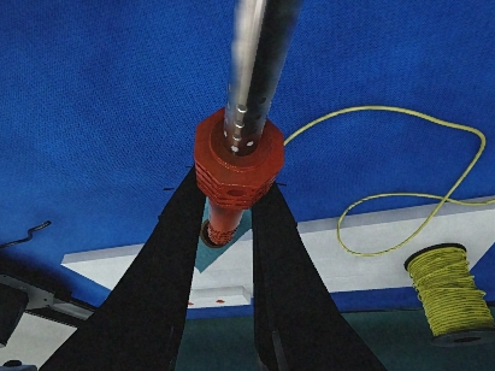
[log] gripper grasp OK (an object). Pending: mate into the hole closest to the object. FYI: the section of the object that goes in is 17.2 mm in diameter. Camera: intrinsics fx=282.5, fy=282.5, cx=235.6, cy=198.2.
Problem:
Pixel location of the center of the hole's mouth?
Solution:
(215, 232)
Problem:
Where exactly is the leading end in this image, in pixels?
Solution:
(221, 232)
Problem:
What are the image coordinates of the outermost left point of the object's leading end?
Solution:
(208, 232)
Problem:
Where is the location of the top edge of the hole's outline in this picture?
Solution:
(216, 219)
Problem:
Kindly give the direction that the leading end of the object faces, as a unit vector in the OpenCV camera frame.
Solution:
[-0.10, 0.34, 0.94]
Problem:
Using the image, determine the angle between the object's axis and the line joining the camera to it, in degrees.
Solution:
13 degrees
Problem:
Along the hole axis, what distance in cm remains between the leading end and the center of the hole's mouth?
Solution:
Unclear from nearly end-on: roughly 0.00 to 1.30 cm. A side view would help.
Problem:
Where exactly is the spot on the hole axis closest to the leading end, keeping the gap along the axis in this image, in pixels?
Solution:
(215, 231)
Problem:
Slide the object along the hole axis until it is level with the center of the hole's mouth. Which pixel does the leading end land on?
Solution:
(220, 233)
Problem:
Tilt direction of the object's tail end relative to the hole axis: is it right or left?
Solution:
Right
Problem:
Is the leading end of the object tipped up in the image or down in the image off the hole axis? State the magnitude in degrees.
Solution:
Down, 9 degrees
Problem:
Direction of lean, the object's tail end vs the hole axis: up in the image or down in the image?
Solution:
Up
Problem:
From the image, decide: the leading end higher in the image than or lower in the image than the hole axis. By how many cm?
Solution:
Lower, 0.07 cm
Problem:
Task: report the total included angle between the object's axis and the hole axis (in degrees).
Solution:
9 degrees
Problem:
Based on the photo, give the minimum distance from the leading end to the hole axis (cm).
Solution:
0.35 cm
